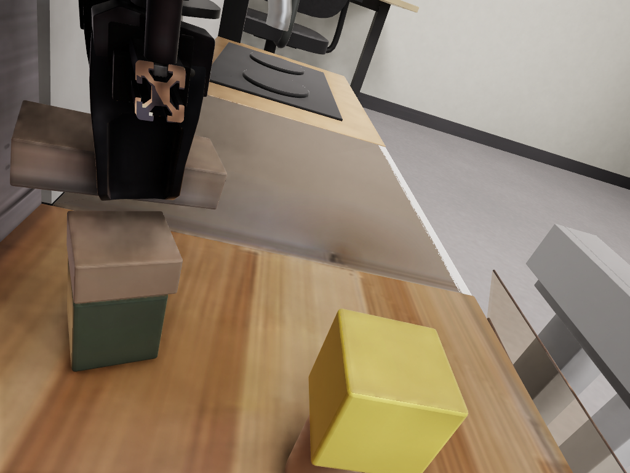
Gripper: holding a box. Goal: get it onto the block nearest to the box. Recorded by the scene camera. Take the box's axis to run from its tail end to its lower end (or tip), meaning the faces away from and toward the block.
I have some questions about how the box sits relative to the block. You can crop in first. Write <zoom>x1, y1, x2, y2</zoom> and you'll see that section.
<zoom>0, 20, 290, 310</zoom>
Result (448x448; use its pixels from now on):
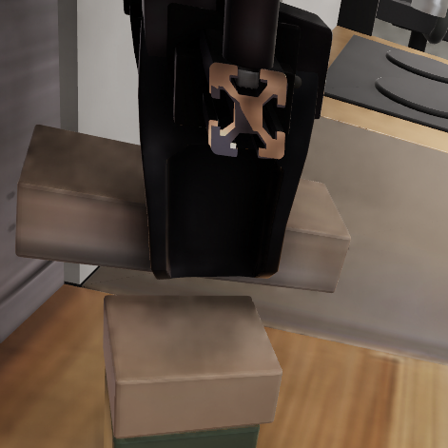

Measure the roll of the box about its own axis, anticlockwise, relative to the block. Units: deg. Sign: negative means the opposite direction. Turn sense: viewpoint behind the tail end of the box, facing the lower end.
-5

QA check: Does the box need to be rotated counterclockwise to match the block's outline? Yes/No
Yes

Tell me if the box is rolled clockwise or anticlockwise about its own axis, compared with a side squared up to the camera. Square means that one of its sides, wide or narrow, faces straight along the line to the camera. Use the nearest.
Anticlockwise

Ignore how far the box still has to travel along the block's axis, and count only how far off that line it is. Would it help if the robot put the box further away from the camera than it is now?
No
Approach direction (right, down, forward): [-0.30, 0.82, 0.49]
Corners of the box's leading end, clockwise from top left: (32,190), (310,235), (335,294), (14,258)
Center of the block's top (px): (192,332)
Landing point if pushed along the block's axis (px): (186,280)

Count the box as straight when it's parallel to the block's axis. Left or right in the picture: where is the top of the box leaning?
Right
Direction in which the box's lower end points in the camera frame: [-0.37, 0.81, 0.47]
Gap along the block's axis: 9.1 mm
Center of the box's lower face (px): (189,244)
